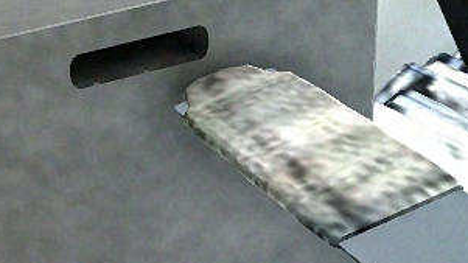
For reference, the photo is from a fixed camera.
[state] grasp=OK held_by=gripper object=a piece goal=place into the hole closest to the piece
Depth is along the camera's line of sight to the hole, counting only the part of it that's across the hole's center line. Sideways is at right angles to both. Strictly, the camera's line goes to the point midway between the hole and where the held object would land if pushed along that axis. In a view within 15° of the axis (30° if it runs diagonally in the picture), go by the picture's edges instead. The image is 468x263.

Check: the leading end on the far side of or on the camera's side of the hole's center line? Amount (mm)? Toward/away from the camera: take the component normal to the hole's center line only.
12.8 mm to the far side
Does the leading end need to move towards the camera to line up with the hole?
Yes
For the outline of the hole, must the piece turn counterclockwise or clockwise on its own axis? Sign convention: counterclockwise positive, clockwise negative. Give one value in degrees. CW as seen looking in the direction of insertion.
-8
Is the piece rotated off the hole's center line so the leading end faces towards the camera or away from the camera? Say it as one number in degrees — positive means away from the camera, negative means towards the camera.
-1
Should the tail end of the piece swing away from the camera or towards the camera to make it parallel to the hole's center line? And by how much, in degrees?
1 deg towards
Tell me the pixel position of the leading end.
(212, 79)
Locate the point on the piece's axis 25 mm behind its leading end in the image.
(307, 148)
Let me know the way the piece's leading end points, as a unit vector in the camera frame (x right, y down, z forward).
[-0.31, -0.36, 0.88]
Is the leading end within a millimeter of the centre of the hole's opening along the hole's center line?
Yes
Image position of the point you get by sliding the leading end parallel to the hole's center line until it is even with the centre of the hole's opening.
(211, 78)
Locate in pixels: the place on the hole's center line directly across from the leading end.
(141, 57)
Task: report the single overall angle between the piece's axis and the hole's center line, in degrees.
1
